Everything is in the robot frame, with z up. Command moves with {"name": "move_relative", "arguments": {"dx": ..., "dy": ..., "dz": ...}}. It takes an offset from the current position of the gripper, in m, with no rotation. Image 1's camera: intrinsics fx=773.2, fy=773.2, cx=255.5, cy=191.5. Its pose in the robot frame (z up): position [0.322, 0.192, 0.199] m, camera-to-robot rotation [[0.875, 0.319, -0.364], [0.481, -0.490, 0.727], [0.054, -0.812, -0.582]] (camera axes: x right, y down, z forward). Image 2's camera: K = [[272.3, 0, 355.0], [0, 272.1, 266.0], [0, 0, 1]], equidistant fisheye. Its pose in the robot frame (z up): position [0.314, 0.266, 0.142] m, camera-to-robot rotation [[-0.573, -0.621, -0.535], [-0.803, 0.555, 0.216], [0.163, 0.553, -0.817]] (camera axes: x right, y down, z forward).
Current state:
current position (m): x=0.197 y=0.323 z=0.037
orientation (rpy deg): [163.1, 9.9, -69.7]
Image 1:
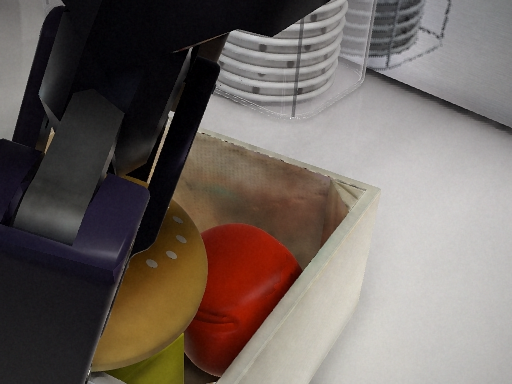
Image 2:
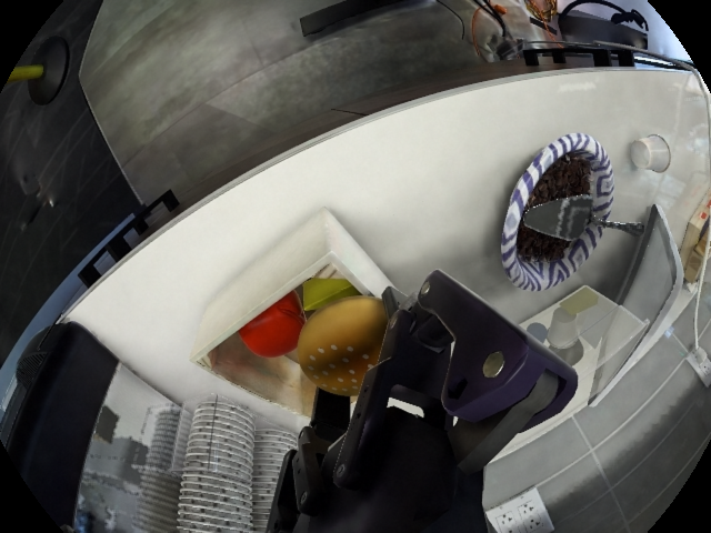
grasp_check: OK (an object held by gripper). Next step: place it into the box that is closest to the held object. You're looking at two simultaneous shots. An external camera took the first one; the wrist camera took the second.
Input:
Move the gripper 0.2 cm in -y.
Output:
{"name": "move_relative", "arguments": {"dx": 0.000, "dy": -0.002, "dz": 0.000}}
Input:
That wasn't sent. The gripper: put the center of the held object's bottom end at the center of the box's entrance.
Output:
{"name": "move_relative", "arguments": {"dx": -0.013, "dy": 0.040, "dz": -0.010}}
